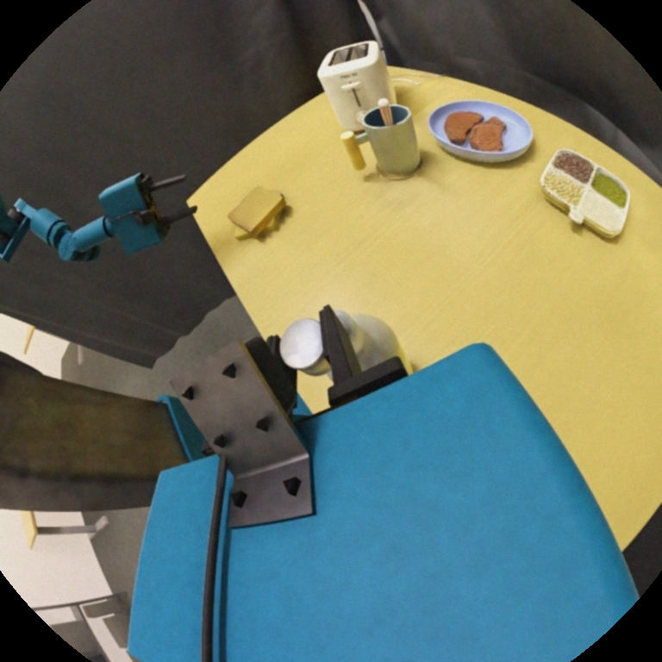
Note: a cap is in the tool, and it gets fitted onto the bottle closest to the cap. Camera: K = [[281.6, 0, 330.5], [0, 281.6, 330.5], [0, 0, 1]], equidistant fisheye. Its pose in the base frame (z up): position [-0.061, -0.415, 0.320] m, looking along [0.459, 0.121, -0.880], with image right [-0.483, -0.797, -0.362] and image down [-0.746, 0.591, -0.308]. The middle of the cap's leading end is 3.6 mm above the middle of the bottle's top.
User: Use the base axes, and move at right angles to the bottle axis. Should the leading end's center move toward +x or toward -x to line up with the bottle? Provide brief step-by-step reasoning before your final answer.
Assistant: Move to the right ≈ 8.1 mm, along [-0.52, -0.86, 0.00]
Move toward the bottom of the picture ≈ -15.3 mm, along [-0.86, 0.52, 0.00]
x: 8.1 × -0.52 + -15.3 × -0.86 = 8.9 mm
=> +x
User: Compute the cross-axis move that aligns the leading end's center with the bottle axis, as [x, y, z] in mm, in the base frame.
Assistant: [8.9, -14.9, 0.0]
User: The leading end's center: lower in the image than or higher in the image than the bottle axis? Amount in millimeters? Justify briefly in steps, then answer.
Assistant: Leading end at x=318, y=353, bottle at x=333, y=329
Gap along the axis ≈ 3.6 mm
Pushed straight on, it lands at x=320, y=354
Its miss has a component of 23.7 px toward the bottom of the picture
Scale that way ≈ 1.55 px/mm
Offset = 23.7 / 1.55 = 15.3 mm
=> Lower, 15.3 mm
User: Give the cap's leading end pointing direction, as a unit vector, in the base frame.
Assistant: [-0.03, 0.00, -1.00]
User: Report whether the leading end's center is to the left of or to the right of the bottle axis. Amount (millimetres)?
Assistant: Left, 8.1 mm
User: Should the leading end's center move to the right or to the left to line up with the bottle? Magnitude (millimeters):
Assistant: Right, 8.1 mm
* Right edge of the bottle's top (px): x=354, y=326
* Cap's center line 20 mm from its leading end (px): x=303, y=343
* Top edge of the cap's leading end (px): x=319, y=330
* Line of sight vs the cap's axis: 29°
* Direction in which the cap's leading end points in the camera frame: [0.37, 0.33, 0.87]
